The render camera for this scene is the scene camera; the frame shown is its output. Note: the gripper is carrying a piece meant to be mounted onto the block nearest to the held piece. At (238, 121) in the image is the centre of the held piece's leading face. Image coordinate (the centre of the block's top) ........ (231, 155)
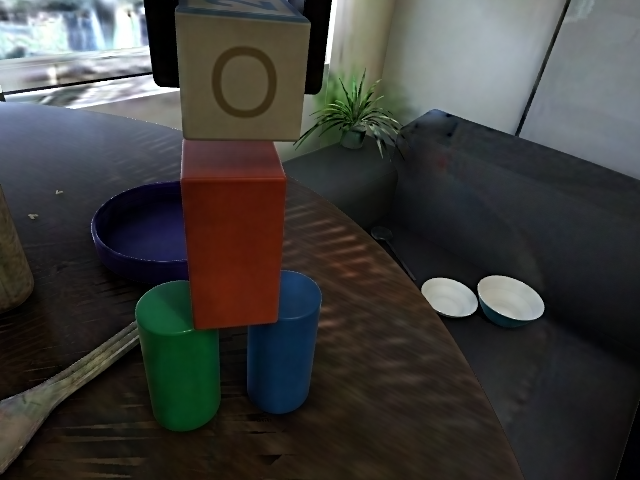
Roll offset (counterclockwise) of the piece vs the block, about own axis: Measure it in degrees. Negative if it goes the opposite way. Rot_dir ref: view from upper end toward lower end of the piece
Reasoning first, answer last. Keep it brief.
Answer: Across its lower end, its midline runs from (183, 120) to (290, 122)
Matched to the block, that would run from (183, 119) to (290, 122)
So it's rolled about 1° counterclockwise
Final answer: 1
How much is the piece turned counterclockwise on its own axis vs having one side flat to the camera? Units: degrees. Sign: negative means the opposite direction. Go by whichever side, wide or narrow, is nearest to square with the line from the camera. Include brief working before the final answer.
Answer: Across its lower end, its midline runs from (183, 120) to (290, 122)
Square to the camera, that would run from (183, 118) to (291, 124)
So it's rolled about 5° counterclockwise
Final answer: 5
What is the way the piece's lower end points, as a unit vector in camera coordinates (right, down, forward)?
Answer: [-0.11, 0.81, 0.57]
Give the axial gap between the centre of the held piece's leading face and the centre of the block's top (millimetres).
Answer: 11.3 mm
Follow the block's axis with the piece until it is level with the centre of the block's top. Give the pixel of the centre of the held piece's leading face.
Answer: (238, 157)
